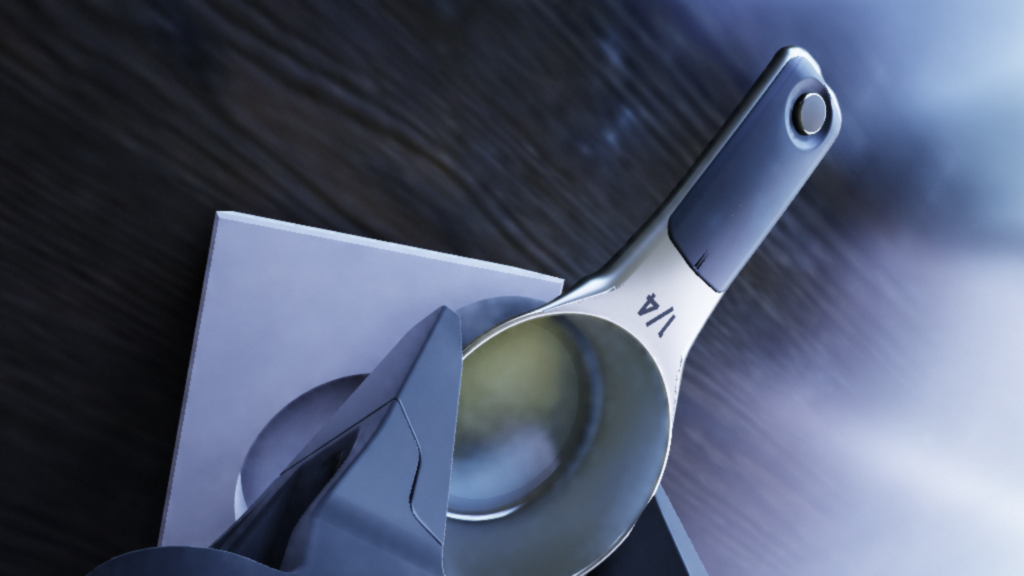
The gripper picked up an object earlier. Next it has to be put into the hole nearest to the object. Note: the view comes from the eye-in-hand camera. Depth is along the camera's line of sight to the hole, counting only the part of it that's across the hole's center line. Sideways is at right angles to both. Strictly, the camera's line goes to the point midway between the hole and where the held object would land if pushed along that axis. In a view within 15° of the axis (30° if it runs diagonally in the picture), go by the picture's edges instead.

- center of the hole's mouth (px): [367, 490]
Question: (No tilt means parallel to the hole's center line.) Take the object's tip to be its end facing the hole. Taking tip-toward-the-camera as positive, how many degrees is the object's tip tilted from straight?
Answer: 6 degrees
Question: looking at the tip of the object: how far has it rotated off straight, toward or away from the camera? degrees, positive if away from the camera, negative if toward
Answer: -6°
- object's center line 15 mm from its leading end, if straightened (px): [520, 432]
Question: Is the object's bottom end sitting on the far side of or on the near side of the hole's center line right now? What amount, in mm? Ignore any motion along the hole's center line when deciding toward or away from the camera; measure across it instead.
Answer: 6.1 mm to the near side
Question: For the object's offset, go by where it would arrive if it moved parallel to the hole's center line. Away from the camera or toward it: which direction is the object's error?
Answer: Toward the camera.
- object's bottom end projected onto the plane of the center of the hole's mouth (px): [478, 392]
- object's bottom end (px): [496, 409]
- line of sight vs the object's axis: 33 degrees
